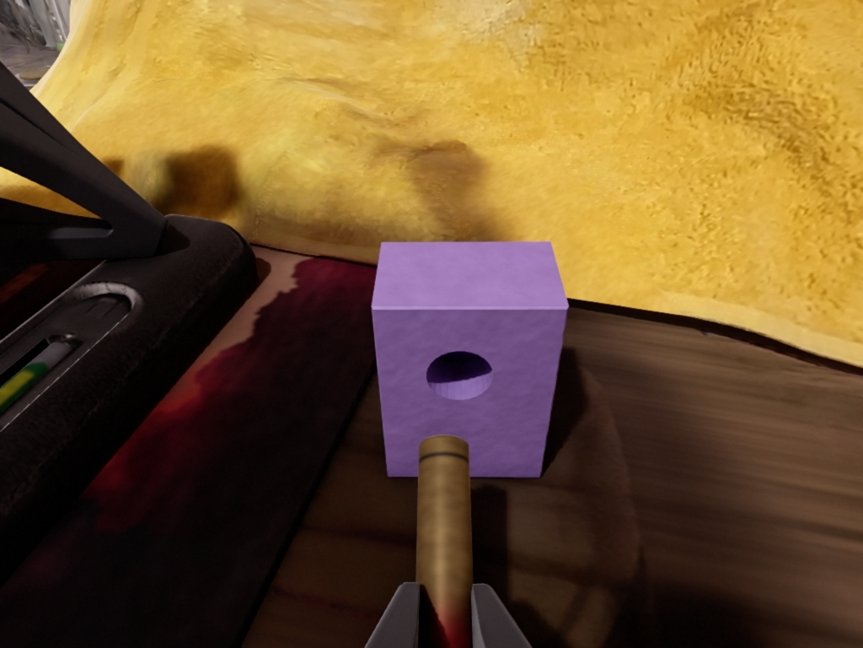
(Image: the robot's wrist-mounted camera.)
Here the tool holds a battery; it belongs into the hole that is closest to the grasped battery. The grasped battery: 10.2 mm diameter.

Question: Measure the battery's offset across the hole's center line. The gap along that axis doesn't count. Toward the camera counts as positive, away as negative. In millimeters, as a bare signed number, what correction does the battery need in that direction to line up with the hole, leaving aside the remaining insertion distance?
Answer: -1.1
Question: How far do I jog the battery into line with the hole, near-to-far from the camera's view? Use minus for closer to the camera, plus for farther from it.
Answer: +1.1 mm
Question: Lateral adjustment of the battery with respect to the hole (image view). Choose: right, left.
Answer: Right
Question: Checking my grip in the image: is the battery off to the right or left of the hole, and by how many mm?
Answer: Left, 3.7 mm
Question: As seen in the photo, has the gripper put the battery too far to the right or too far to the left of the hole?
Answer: It has put it too far to the left.
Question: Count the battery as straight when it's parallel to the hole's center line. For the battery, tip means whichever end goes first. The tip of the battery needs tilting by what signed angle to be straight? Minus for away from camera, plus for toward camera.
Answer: -15°
